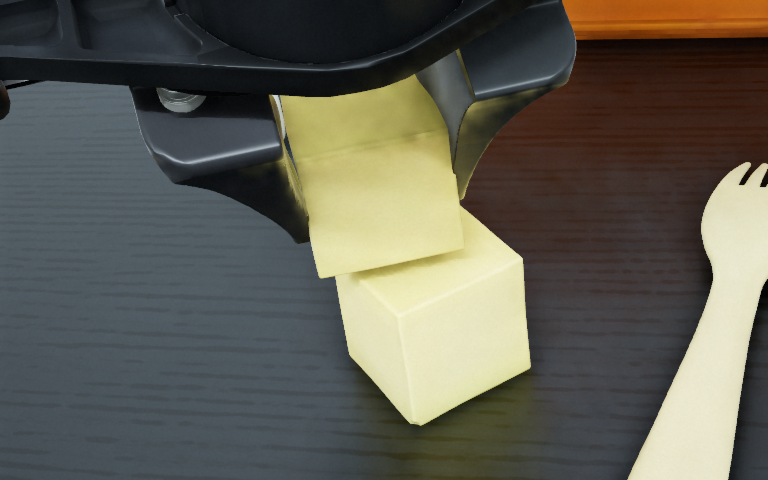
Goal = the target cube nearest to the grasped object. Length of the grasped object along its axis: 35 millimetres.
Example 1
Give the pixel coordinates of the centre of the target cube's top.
[423, 250]
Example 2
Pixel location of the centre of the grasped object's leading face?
[380, 219]
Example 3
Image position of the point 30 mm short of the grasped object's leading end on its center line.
[363, 118]
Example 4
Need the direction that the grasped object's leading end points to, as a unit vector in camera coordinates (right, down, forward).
[0.12, 0.74, 0.66]
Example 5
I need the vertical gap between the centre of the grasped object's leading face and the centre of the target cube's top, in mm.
7 mm
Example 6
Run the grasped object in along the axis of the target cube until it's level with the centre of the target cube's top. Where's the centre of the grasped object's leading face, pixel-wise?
[384, 242]
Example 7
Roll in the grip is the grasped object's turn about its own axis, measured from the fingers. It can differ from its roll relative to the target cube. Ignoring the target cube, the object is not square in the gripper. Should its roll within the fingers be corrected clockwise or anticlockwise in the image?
Anticlockwise
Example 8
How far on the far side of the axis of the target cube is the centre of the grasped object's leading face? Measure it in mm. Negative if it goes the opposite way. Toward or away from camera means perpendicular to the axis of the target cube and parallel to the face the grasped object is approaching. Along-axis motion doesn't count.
6
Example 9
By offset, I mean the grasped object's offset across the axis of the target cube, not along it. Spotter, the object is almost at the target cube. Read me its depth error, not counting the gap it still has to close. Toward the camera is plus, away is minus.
-6 mm
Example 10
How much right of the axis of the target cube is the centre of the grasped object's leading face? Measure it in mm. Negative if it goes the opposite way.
-9
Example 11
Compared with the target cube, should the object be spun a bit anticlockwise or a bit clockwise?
anticlockwise
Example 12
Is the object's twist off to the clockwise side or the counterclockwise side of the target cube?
clockwise
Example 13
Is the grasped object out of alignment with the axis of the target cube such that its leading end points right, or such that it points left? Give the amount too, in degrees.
0 deg
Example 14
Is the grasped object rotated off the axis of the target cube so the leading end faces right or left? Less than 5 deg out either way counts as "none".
none
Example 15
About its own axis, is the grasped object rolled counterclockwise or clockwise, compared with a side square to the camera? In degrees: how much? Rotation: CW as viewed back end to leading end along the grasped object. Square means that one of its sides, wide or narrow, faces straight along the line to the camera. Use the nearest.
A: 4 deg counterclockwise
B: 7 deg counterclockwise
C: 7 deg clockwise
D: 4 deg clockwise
A
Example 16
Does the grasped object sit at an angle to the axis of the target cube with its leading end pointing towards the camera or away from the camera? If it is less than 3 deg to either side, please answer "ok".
Away
